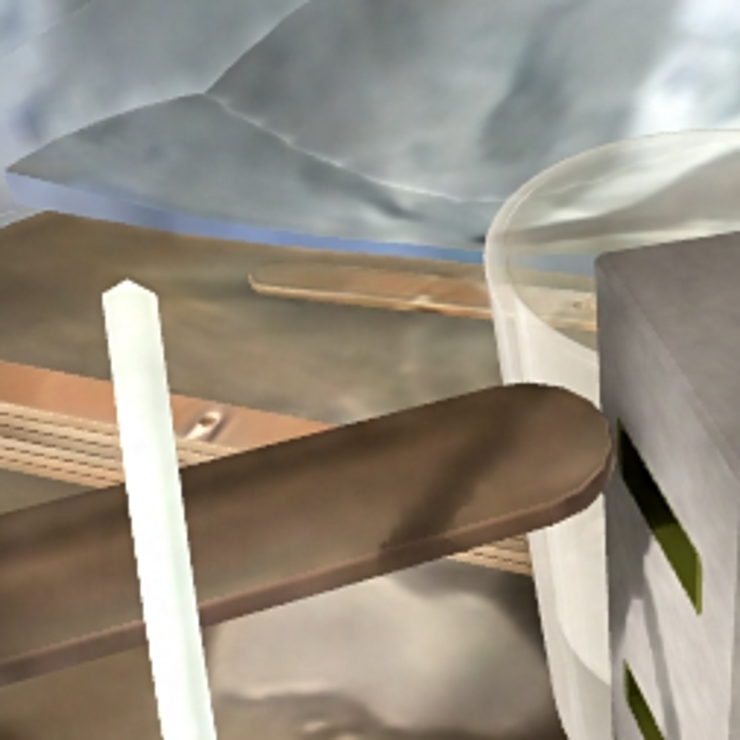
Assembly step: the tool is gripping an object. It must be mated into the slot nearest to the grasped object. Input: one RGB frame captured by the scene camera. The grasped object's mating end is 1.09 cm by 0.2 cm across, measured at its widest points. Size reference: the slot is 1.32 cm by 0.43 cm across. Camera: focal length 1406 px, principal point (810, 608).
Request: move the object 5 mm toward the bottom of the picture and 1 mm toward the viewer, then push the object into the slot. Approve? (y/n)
No. Tilt the object's rear end 3 degrees toward the top of the picture and 3 degrees toward the viewer, pivoting on its leading end. Twist it 7 degrees anticlockwise, as seen from its rear end. Then make that move, and slide it straight in.
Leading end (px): (609, 430)
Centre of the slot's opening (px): (657, 513)
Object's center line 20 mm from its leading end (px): (270, 522)
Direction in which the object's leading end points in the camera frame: [0.91, -0.30, 0.30]
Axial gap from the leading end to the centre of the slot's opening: 1 mm
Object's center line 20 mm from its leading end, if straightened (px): (264, 501)
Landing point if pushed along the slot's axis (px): (632, 425)
